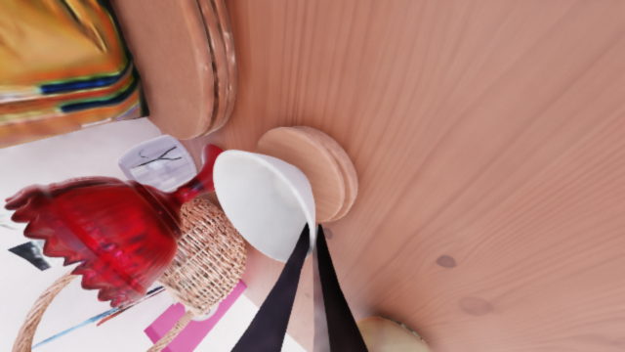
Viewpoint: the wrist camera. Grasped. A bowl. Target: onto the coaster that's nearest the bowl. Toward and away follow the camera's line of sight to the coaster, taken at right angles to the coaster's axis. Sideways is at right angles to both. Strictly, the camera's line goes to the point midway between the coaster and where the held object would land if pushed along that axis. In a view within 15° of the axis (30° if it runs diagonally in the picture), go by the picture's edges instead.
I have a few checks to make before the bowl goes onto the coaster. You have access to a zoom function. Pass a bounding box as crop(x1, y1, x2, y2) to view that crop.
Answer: crop(200, 90, 410, 300)
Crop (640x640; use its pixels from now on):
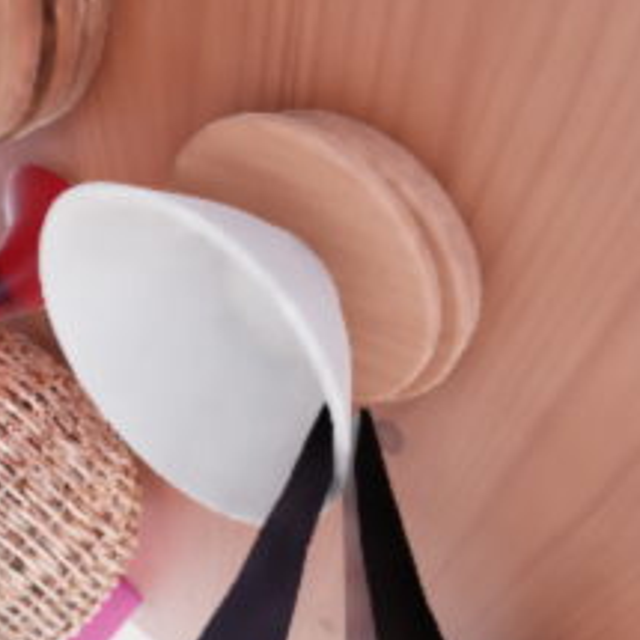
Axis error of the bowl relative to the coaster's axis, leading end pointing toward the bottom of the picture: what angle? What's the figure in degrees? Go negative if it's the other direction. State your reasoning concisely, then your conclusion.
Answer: Leading end at x=276, y=290
30 mm back along its center line: x=199, y=353
If it were straight, that would be at x=198, y=359
The difference has a component of 4.1 px toward the top of the picture
At about 4.31 px/mm, that's 4.1 / 4.31 = 1.0 mm
Its back end leans asin(1.0 / 30) = 2° that way, so its leading end points toward the bottom of the picture
Final answer: 2
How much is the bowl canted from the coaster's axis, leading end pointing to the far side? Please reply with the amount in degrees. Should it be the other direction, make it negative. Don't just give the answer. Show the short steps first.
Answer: Leading end at x=276, y=290
30 mm back along its center line: x=199, y=353
If it were straight, that would be at x=198, y=359
The difference has a component of 4.5 px to the near side
At about 2.04 px/mm, that's 4.5 / 2.04 = 2.2 mm
Its back end leans asin(2.2 / 30) = 4° that way, so its leading end points to the far side
Final answer: 4
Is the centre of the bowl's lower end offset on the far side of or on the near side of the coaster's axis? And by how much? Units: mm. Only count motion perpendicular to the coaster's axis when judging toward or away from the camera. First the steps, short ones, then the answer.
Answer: Leading end at x=276, y=290, coaster at x=283, y=277
Gap along the axis ≈ 3.3 mm
Pushed straight on, it lands at x=283, y=284
Its miss has a component of 3.9 px to the far side
Scale that way ≈ 2.26 px/mm
Offset = 3.9 / 2.26 = 1.7 mm
Final answer: Far side, 1.7 mm
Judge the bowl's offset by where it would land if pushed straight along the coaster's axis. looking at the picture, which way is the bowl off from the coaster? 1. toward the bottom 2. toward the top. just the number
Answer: 1
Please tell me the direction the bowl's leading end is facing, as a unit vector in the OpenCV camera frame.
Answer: [0.51, -0.44, 0.74]
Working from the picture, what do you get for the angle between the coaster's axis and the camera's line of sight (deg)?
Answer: 52°
